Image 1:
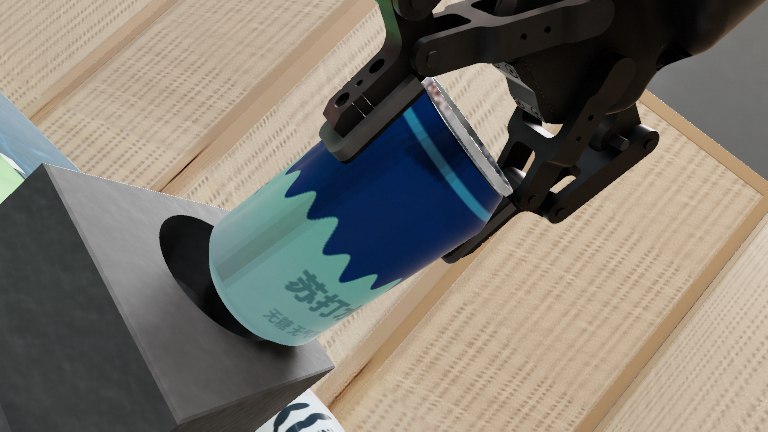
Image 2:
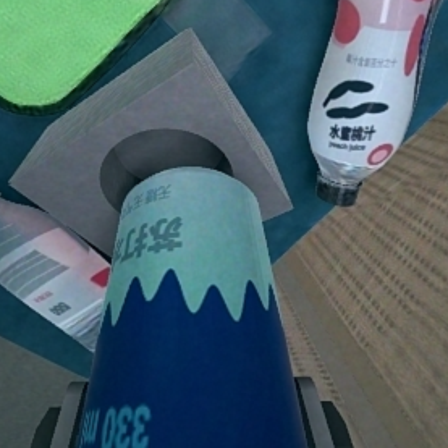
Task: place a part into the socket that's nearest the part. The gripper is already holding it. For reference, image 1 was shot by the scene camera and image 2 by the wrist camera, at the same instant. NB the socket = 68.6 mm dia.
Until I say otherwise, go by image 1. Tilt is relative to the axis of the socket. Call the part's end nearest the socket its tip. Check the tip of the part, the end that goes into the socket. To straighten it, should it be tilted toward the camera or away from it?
Toward the camera
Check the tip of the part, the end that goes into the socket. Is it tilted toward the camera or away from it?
Away from it
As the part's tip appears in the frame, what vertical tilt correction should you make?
Tip tilted down
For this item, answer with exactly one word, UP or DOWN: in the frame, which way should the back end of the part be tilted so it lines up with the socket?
UP
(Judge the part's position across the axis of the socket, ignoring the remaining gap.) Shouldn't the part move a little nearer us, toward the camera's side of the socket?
Yes
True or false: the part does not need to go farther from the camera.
True
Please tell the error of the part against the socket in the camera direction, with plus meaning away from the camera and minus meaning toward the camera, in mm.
+2.1 mm
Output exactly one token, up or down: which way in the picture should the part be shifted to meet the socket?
up
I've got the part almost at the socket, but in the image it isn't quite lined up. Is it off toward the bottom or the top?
bottom
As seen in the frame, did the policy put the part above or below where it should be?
Below
